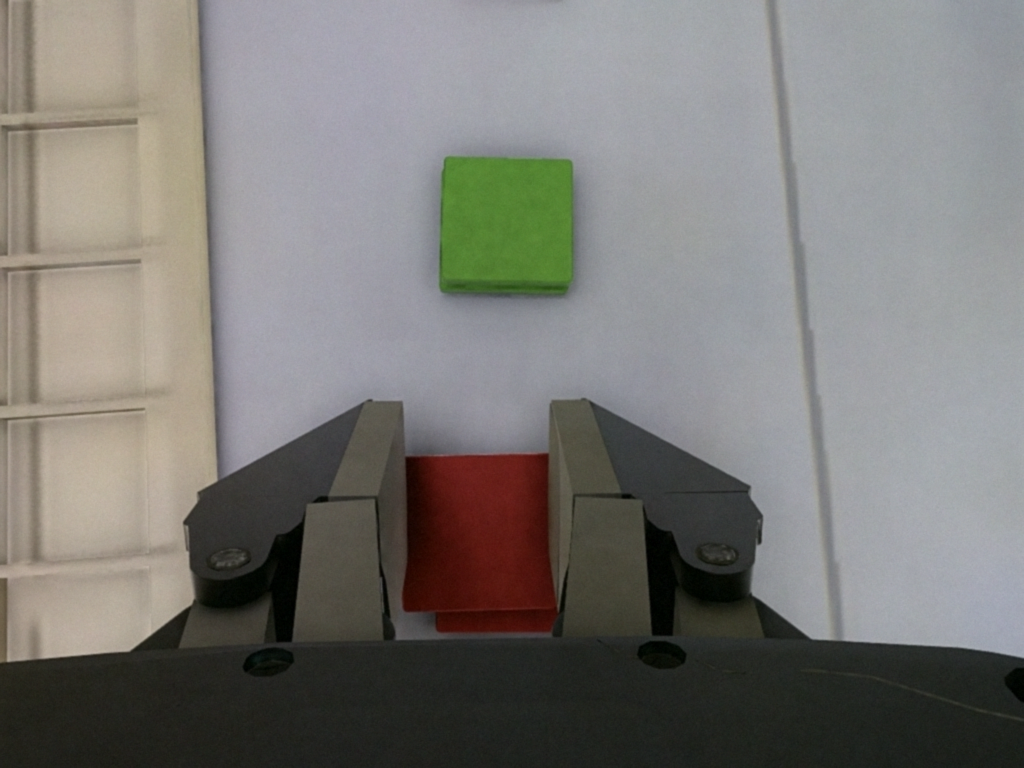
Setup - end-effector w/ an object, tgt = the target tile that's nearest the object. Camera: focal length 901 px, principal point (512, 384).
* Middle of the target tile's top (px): (505, 562)
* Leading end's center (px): (478, 530)
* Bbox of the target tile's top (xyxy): [434, 492, 574, 633]
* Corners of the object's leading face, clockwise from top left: (401, 456), (552, 452), (556, 605), (403, 609)
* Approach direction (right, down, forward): [-0.04, 0.17, 0.98]
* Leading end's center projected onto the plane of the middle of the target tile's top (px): (478, 531)
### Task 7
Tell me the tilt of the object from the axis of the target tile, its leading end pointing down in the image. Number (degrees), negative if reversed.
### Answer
-7
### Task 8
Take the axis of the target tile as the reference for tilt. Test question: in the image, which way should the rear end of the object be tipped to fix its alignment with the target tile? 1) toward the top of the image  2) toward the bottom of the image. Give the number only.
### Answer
1
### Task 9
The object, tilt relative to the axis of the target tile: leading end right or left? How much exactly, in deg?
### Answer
0°
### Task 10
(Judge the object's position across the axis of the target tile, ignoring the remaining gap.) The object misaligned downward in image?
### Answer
No
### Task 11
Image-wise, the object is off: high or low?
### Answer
High
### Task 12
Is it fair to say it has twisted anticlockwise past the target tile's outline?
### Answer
Yes
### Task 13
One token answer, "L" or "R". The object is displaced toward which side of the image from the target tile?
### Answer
L
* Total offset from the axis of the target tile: 7.5 mm
